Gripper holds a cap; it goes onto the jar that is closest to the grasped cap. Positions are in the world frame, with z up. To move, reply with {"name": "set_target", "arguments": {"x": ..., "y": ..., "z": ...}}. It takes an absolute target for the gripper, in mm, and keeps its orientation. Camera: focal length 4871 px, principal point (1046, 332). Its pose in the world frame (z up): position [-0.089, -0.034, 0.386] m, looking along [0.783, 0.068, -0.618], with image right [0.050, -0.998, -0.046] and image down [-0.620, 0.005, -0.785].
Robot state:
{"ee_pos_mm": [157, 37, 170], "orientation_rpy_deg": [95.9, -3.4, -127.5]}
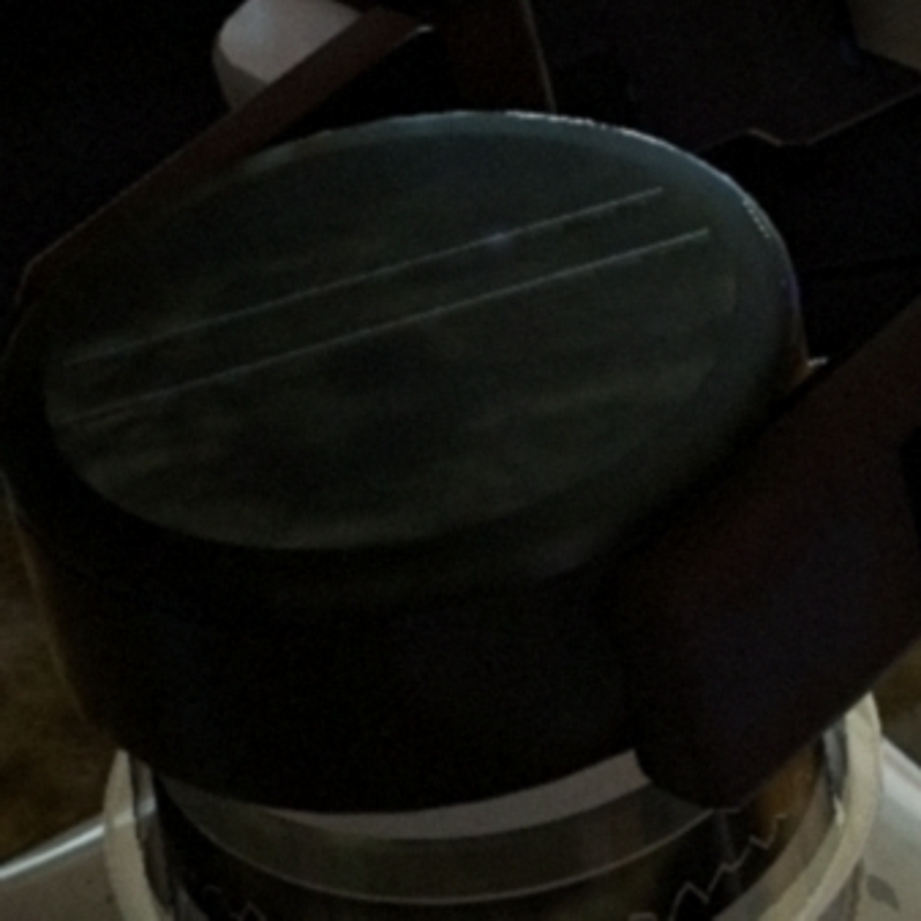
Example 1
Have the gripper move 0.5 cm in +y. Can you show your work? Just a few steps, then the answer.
Now at [157, 37, 170]
Move by [0, 5, 0]
x: 157 + 0 = 157
y: 37 + 5 = 42
z: 170 + 0 = 170
=> {"name": "set_target", "arguments": {"x": 157, "y": 42, "z": 170}}
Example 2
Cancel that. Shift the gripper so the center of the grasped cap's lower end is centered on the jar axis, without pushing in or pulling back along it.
{"name": "set_target", "arguments": {"x": 155, "y": 35, "z": 170}}
